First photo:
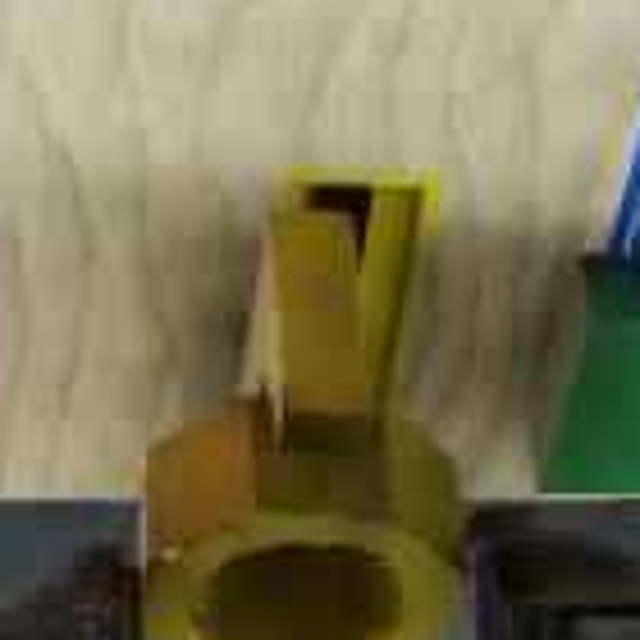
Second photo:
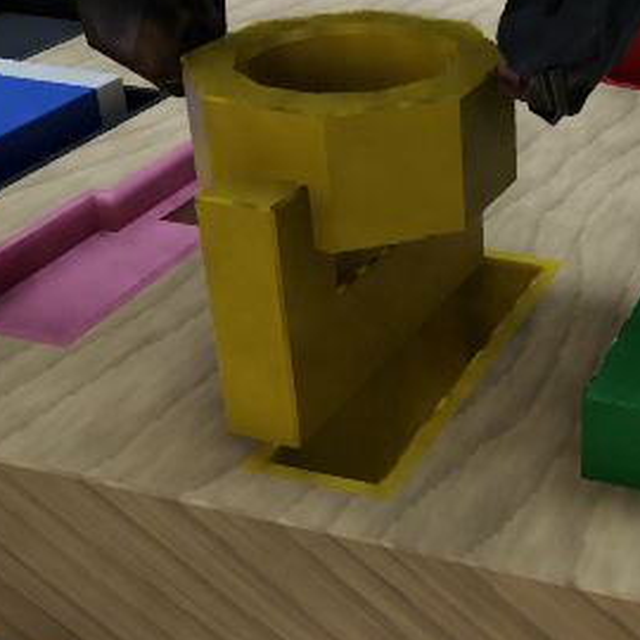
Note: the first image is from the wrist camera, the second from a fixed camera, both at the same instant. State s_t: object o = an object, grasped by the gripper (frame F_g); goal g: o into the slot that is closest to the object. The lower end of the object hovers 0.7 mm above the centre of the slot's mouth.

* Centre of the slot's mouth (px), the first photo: [341, 338]
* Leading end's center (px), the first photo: [284, 345]
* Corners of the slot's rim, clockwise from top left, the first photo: [308, 187], [421, 189], [369, 463], [274, 463]
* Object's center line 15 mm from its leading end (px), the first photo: [293, 478]
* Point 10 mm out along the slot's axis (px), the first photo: [350, 424]
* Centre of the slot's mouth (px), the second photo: [424, 350]
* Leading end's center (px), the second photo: [371, 337]
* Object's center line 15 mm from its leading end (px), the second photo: [359, 193]
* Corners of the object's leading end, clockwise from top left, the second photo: [226, 434], [426, 250], [485, 261], [299, 451]
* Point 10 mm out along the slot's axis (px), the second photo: [419, 257]
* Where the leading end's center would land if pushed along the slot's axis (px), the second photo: [372, 343]
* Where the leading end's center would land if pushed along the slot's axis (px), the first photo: [284, 340]
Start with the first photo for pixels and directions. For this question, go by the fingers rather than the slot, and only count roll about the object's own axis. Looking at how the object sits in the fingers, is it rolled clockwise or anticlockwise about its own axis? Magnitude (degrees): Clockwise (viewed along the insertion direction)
9 degrees clockwise
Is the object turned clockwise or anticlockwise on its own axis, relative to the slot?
Clockwise
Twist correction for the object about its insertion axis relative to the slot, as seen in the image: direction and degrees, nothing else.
counterclockwise 3°
